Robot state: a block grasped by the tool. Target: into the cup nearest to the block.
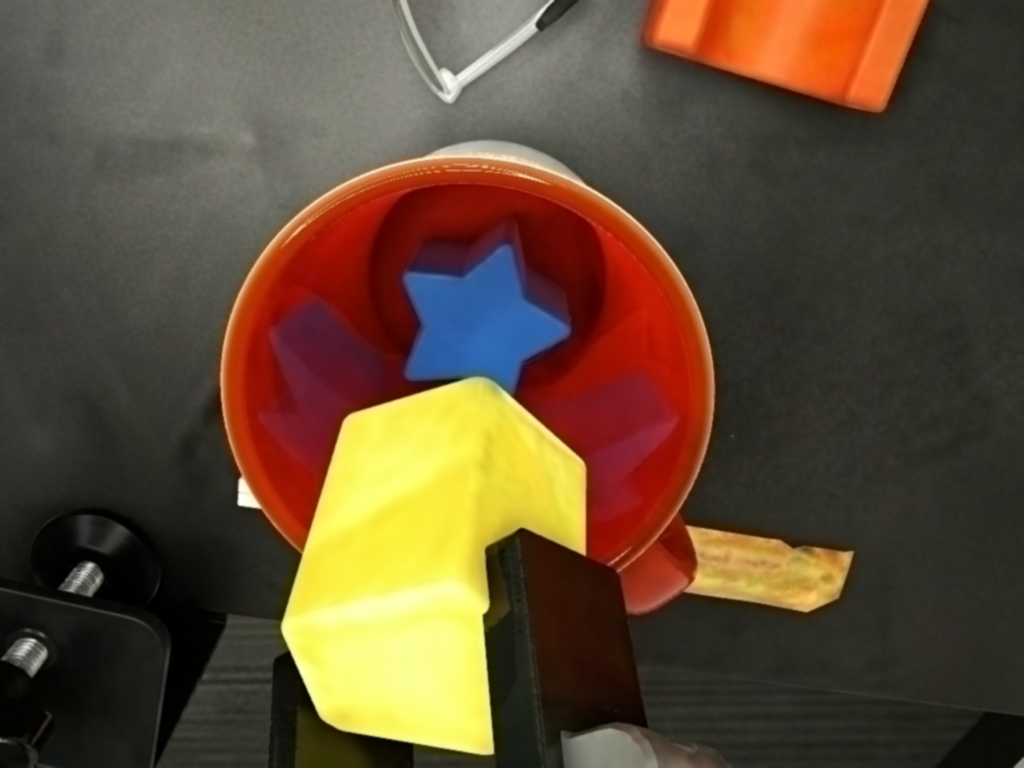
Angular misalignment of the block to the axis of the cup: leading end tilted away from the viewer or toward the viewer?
toward
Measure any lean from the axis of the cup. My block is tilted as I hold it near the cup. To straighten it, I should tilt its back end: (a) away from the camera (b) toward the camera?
b
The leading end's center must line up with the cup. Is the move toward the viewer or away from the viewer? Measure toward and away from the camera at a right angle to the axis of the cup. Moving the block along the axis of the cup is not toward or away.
toward
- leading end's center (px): (460, 467)
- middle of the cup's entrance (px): (466, 410)
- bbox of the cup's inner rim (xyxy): [239, 180, 694, 605]
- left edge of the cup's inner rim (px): (238, 375)
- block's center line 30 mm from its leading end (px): (437, 619)
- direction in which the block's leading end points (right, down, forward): [0.07, -0.65, 0.76]
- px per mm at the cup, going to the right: 5.5
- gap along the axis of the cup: 15.9 mm
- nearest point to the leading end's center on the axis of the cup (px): (460, 447)
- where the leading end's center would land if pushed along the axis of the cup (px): (465, 429)
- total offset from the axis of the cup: 3.7 mm
